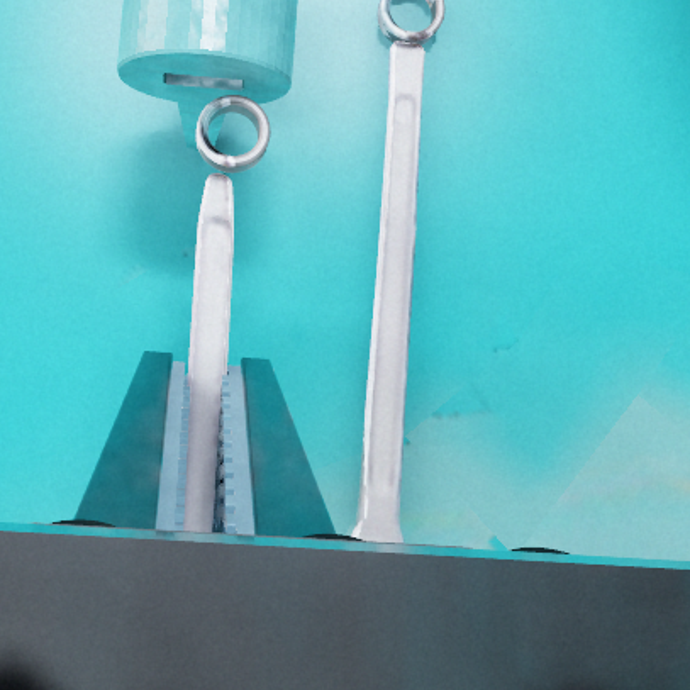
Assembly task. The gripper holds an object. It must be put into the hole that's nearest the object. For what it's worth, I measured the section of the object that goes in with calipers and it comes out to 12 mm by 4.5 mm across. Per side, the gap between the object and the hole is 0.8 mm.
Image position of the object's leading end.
(235, 98)
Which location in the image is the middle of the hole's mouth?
(204, 82)
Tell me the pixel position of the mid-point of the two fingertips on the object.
(201, 431)
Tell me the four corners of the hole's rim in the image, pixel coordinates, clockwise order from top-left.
(162, 72), (246, 80), (243, 91), (163, 83)
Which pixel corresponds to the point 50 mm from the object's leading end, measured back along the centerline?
(216, 403)
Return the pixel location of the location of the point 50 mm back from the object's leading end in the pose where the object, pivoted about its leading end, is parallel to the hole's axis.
(211, 404)
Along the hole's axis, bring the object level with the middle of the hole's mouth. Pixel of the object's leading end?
(236, 84)
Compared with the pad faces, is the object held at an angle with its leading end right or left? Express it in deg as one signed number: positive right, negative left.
0
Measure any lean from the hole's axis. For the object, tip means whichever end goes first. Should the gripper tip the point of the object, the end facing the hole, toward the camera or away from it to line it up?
Toward the camera
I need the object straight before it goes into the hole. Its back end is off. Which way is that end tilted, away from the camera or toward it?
Toward the camera.
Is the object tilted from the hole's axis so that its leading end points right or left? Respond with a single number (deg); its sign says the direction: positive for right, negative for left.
-1
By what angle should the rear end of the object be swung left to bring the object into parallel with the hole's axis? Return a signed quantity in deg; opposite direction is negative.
1
